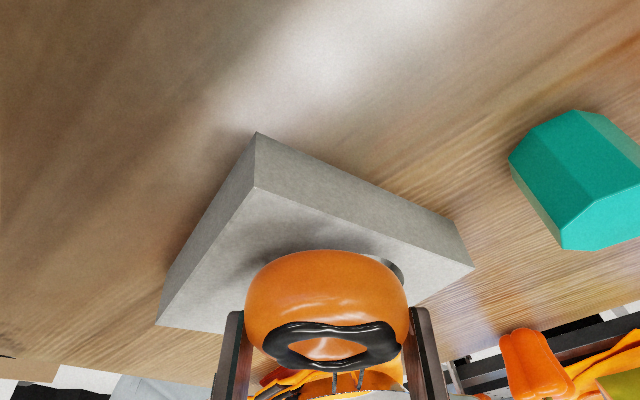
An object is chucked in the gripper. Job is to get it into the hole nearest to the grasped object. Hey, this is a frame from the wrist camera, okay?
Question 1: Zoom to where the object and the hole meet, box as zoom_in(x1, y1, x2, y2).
zoom_in(80, 50, 430, 400)
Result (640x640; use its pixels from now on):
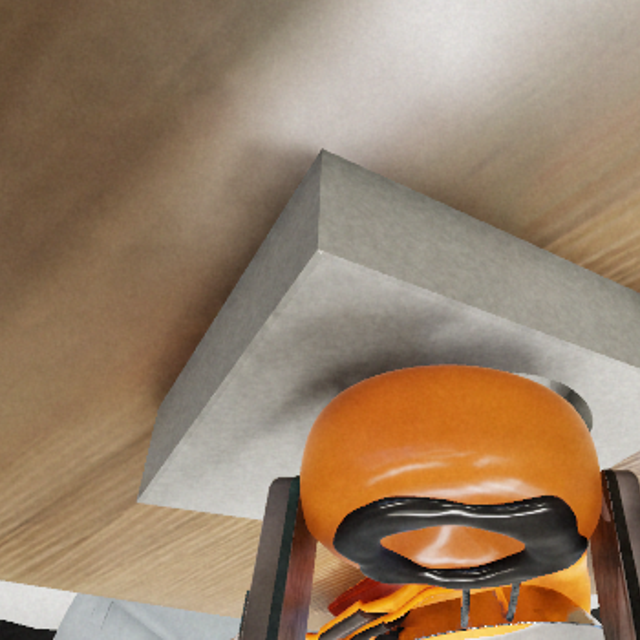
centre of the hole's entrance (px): (474,439)
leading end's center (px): (450,428)
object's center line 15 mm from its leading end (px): (451,496)
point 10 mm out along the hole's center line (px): (480,476)
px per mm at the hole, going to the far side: 1.8
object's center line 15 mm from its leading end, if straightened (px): (458,495)

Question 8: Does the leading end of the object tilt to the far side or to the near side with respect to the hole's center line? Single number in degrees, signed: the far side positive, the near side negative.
-1

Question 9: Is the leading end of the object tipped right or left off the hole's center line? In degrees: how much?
6° right

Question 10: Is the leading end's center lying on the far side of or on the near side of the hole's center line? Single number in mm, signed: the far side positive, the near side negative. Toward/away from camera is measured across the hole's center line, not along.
-25

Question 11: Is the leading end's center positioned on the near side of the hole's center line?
yes

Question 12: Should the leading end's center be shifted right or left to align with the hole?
right
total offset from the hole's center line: 25 mm
